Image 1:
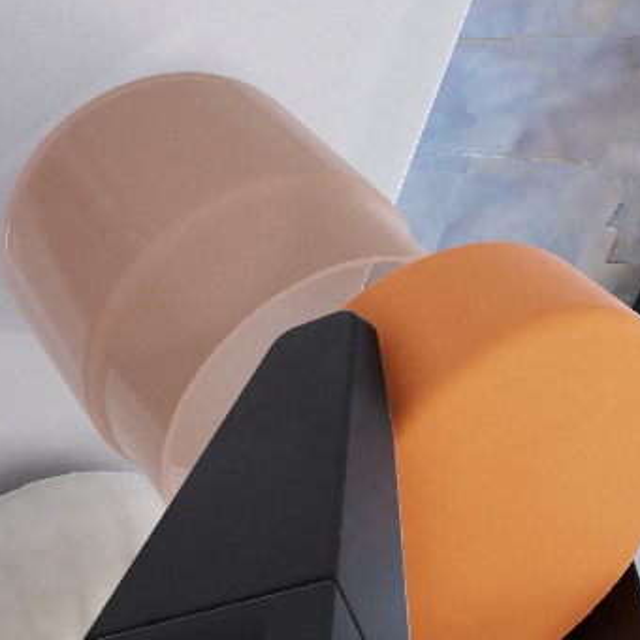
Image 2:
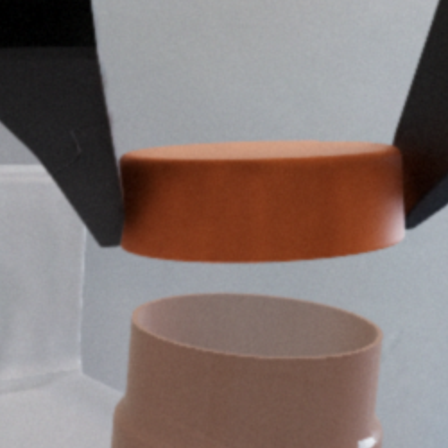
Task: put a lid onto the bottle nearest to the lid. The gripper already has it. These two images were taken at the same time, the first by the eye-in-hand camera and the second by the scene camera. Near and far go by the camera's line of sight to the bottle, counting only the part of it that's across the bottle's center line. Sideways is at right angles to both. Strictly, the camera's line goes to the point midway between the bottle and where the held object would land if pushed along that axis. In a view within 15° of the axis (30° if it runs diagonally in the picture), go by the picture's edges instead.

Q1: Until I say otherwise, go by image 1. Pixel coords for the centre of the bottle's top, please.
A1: (333, 409)

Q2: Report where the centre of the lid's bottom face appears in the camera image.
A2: (437, 439)

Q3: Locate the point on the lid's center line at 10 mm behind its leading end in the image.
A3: (483, 483)

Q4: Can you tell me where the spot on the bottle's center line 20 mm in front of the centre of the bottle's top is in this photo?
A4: (417, 505)

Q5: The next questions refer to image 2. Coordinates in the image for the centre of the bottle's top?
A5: (258, 322)

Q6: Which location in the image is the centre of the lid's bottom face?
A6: (263, 239)

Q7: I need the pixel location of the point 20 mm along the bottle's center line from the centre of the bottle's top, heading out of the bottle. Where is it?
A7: (267, 220)

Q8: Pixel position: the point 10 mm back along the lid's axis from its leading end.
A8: (262, 189)

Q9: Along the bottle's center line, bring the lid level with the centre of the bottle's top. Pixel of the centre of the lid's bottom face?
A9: (256, 313)

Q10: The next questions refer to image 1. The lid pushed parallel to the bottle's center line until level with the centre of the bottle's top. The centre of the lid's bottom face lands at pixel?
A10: (374, 372)

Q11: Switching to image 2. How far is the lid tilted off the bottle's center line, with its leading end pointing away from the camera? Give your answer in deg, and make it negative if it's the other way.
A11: -1.4

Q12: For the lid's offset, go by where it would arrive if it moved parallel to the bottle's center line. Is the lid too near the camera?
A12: No

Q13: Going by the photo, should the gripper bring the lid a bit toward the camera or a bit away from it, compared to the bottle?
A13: A bit toward the camera, 7.3 mm.

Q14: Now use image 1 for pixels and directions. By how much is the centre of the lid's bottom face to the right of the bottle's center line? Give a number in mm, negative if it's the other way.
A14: 7.3

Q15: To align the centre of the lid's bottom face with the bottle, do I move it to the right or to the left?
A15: left
